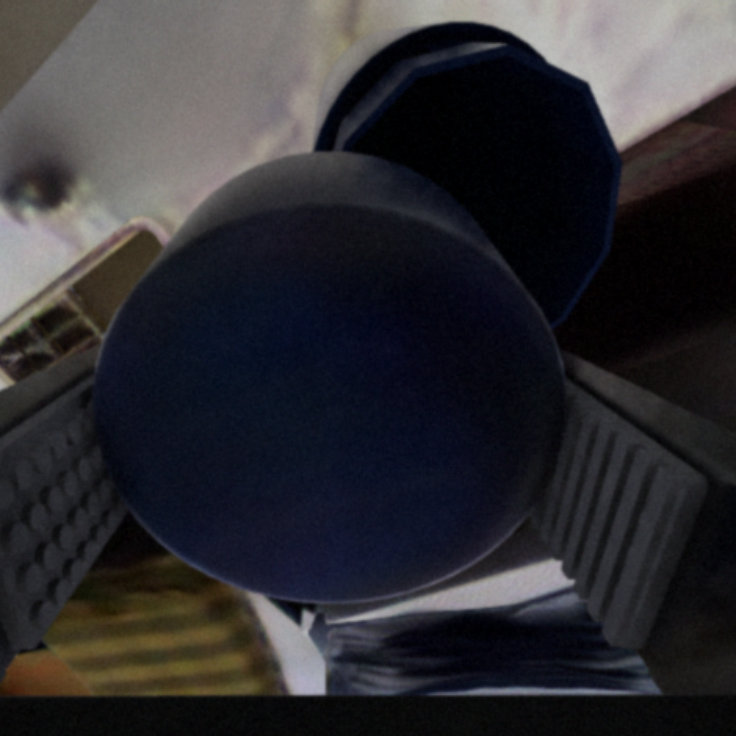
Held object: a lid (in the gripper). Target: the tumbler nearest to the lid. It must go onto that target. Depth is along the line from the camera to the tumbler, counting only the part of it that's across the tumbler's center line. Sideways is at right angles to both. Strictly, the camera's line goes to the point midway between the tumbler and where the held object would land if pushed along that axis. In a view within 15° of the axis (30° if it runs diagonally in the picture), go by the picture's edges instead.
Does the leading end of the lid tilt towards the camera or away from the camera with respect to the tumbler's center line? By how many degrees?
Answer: 0°
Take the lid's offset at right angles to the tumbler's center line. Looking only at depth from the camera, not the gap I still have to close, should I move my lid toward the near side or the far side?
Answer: Toward the near side.
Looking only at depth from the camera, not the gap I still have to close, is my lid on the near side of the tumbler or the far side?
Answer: It's on the far side.
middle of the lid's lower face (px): (331, 358)
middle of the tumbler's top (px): (467, 240)
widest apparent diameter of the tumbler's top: 340 px
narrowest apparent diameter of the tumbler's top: 278 px
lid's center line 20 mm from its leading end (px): (331, 416)
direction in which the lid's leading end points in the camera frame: [-0.01, -0.67, 0.74]
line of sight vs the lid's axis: 27°
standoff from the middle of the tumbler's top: 21 mm
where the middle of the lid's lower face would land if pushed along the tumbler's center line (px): (330, 313)
